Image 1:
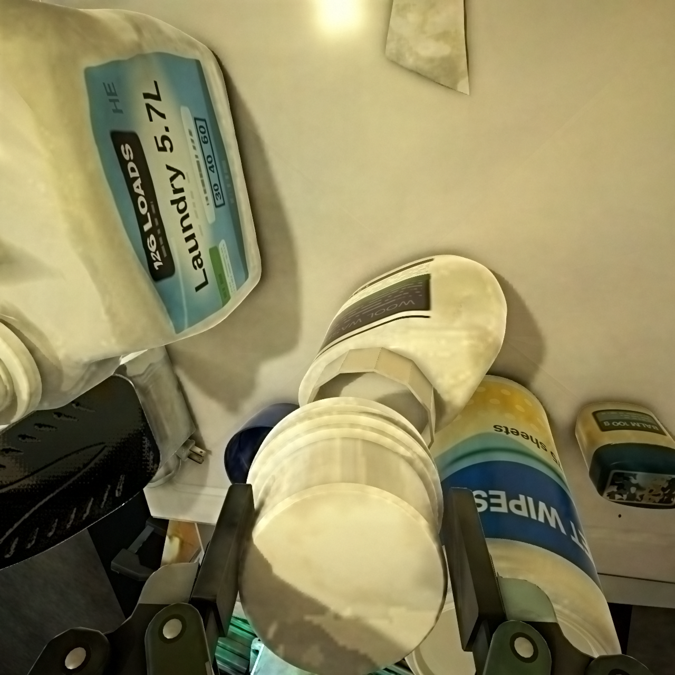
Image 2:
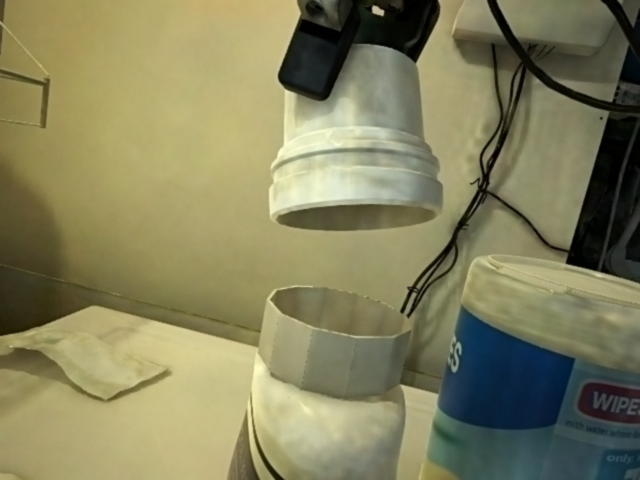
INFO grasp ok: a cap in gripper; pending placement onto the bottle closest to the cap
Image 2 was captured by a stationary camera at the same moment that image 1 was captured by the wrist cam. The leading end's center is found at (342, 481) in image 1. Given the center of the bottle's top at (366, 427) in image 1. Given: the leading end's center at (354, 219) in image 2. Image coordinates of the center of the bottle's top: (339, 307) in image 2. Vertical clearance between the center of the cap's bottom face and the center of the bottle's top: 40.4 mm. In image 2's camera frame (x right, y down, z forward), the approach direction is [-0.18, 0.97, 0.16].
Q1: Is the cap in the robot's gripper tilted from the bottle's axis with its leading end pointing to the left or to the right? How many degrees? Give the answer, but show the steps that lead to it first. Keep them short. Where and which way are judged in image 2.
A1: Leading end at (354, 219)
50 mm back along its center line: (351, 107)
If it were straight, that would be at (378, 100)
The difference has a component of 25.7 px to the left
At about 2.36 px/mm, that's 25.7 / 2.36 = 10.9 mm
Its back end leans asin(10.9 / 50) = 13° that way, so its leading end points to the right
Answer: 13 degrees right

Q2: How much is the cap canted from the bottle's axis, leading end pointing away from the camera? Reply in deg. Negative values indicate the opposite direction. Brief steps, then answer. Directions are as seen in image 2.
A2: If it were straight, the cap would be seen about 84° from end-on
It's seen about 99° from end-on
Its back end leans 99 - 84 = 15° further from the camera, so its leading end points nearer to the camera
Answer: -15

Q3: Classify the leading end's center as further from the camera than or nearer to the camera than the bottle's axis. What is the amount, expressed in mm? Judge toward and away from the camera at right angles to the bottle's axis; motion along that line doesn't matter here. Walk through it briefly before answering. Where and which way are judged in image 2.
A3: Image 2: leading end at (354, 219), bottle at (339, 307)
Image 1: leading end at (342, 481), bottle at (366, 427)
Let g be the gap along the axis, d the offset away from image 2's camera, and s the offset to the right in image 2
s ≈ -0.8 mm
In image 2 it looks 37.8 mm out along the axis: 0.95 g + 0.3 d = 37.8
In image 1 it looks -2.7 mm across the axis (right is positive): 0.92 d + 0.4 s = -2.7
Solving: g = 40.6 mm, d = -2.6 mm
Answer: 2.6 mm nearer
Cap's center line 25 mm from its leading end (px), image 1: (342, 513)
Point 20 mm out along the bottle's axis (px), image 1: (358, 452)
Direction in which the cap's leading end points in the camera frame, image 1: [0.01, -0.14, 0.99]
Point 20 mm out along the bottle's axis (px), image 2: (347, 264)
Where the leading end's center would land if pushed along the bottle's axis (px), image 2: (336, 309)
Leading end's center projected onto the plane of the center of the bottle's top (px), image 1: (361, 426)

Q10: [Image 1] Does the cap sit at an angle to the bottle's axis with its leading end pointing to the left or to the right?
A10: Left

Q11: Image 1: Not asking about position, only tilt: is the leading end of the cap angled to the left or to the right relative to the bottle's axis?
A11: Left
